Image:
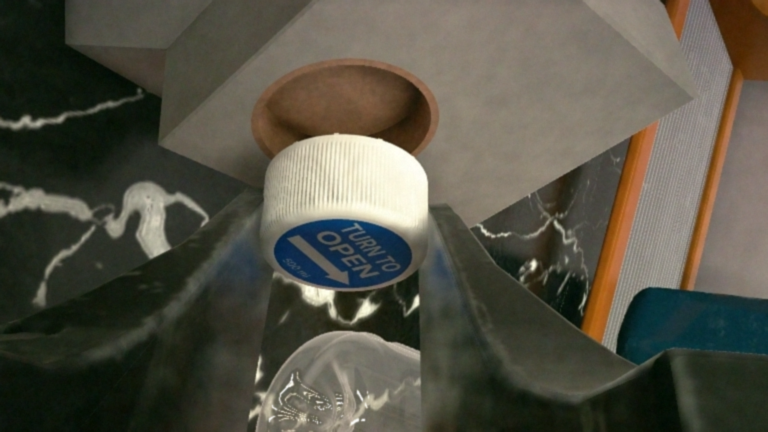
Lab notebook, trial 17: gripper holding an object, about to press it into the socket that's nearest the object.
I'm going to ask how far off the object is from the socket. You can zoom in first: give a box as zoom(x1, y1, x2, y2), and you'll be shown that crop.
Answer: zoom(170, 0, 520, 350)
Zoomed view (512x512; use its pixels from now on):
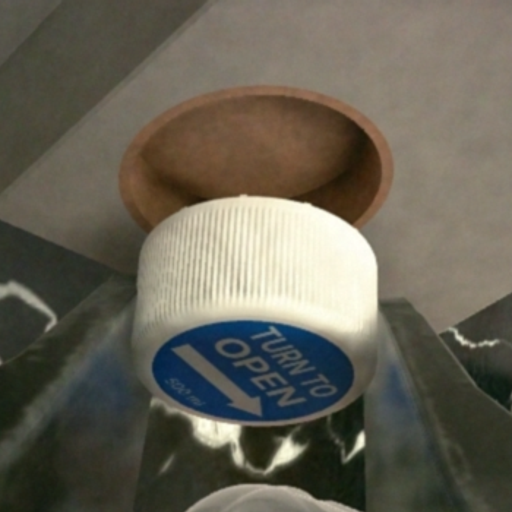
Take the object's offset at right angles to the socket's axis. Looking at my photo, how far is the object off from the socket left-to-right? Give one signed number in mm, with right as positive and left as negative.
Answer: -0.6 mm
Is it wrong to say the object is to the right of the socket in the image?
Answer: Yes
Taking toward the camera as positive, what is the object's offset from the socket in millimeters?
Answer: -9.3 mm
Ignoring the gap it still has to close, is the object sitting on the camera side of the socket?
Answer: No
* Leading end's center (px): [258, 268]
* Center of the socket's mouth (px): [257, 183]
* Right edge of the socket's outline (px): [382, 174]
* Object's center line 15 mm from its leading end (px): [253, 369]
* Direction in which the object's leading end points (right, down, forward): [0.02, -0.84, 0.54]
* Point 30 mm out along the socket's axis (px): [272, 392]
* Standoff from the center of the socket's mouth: 6.4 mm
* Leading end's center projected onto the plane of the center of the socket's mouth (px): [255, 229]
